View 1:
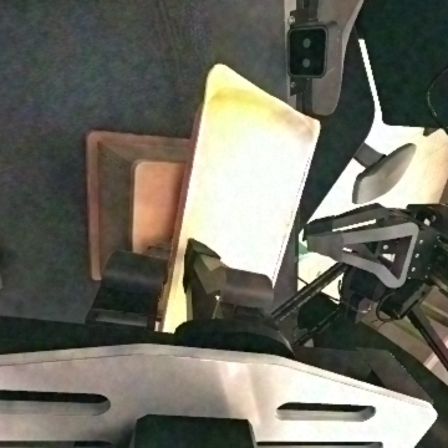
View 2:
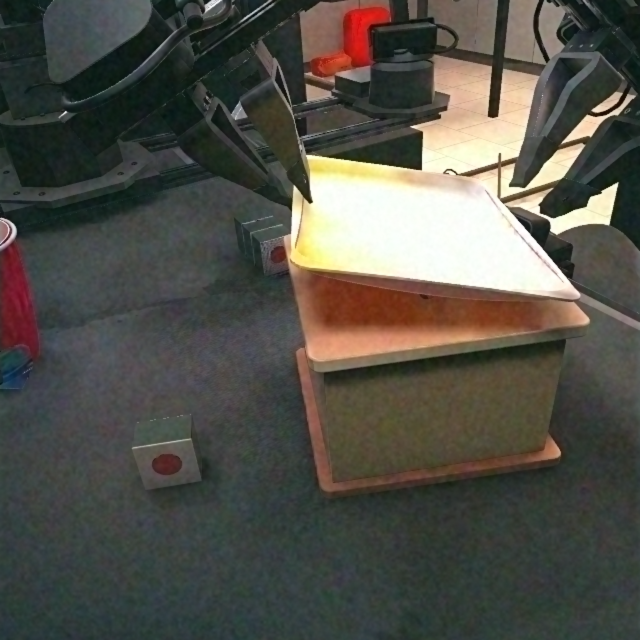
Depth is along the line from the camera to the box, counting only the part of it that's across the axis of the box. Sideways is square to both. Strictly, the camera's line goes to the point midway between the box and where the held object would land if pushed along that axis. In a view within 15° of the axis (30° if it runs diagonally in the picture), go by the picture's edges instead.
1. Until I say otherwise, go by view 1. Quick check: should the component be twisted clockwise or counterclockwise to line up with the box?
counterclockwise

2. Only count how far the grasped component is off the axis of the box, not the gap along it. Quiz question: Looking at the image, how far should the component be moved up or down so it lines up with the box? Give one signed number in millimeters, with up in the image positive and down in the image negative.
-15.8 mm

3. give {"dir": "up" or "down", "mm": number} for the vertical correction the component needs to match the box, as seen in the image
{"dir": "down", "mm": 15.8}

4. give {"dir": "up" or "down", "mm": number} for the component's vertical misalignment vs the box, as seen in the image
{"dir": "up", "mm": 15.8}

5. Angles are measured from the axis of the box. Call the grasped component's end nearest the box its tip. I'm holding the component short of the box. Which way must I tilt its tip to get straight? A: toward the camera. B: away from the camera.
B

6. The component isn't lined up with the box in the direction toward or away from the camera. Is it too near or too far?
Too near

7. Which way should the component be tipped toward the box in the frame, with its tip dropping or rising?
rising
